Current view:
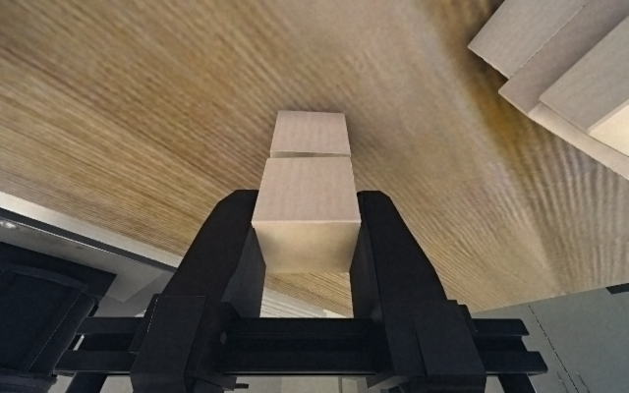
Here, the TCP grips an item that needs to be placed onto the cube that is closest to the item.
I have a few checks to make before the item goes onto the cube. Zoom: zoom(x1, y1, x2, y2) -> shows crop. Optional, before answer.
zoom(240, 90, 400, 250)
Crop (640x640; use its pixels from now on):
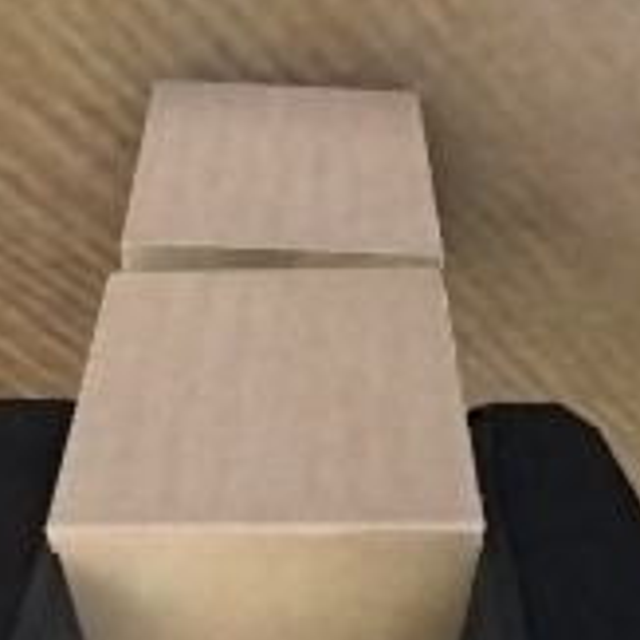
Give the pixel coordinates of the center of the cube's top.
(279, 367)
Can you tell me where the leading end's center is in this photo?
(279, 384)
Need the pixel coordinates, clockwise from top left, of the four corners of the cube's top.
(118, 241), (447, 255), (406, 467), (143, 458)
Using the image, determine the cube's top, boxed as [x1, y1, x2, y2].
[118, 241, 447, 467]
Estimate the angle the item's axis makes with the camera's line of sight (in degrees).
44°
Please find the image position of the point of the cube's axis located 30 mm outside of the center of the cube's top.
(269, 627)
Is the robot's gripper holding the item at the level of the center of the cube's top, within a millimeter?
no
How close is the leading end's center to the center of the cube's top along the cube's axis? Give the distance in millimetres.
4.3 mm
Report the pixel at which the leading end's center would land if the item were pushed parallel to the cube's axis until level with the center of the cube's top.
(280, 354)
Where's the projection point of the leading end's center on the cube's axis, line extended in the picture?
(277, 397)
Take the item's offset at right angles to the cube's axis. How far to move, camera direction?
1.9 mm away from the camera.
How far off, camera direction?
1.9 mm too close to the camera.
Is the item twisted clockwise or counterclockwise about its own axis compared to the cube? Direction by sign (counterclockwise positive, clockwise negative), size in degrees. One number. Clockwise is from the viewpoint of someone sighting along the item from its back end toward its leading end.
4
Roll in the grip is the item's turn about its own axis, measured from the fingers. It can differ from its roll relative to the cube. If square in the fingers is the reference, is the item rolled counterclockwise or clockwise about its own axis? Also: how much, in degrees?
counterclockwise, 2°
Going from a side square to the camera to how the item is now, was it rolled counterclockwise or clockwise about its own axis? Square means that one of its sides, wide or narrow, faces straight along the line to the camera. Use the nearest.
counterclockwise
